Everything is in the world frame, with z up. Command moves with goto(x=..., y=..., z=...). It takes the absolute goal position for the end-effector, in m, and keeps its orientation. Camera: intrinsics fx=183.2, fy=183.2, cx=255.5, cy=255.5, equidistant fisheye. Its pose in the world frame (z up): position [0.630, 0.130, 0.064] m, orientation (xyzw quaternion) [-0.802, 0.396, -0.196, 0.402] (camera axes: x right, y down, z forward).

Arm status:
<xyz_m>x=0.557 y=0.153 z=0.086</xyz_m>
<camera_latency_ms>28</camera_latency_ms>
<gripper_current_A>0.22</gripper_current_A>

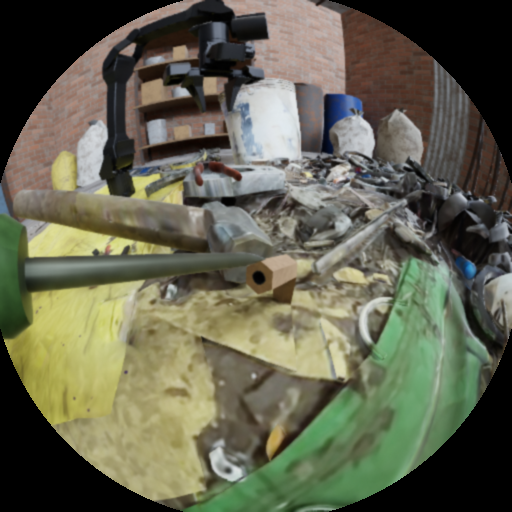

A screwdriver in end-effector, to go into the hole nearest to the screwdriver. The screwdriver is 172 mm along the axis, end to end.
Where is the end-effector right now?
x=0.557 y=0.153 z=0.086
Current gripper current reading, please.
0.22 A
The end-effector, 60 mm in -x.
goto(x=0.497, y=0.153, z=0.086)
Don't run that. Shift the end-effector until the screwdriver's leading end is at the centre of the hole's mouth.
goto(x=0.558, y=0.155, z=0.073)
